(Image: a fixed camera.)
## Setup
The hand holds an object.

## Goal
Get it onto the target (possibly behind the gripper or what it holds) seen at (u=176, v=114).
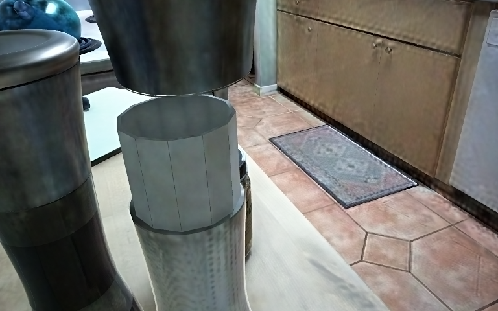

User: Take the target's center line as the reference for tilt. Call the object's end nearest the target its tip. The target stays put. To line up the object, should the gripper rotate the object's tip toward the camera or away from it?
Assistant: Rotate the tip 4° toward the camera.

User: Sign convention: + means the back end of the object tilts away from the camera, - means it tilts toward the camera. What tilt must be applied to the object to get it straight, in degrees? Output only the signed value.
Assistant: +4

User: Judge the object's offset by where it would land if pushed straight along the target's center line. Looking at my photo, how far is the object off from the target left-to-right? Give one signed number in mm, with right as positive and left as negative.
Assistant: +5.4 mm

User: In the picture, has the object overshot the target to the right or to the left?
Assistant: It has overshot to the right.

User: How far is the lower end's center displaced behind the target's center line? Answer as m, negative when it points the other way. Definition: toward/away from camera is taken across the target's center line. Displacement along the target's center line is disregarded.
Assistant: 0.0072

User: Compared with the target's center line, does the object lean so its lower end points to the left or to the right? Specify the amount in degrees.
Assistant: 1° right
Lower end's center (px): (185, 68)
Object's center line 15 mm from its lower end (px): (180, 26)
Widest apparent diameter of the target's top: 120 px
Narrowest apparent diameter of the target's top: 46 px
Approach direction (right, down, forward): [0.04, 0.87, 0.49]
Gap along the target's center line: 0.0141 m
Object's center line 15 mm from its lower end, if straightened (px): (180, 26)
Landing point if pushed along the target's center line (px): (190, 105)
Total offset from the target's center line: 0.0090 m
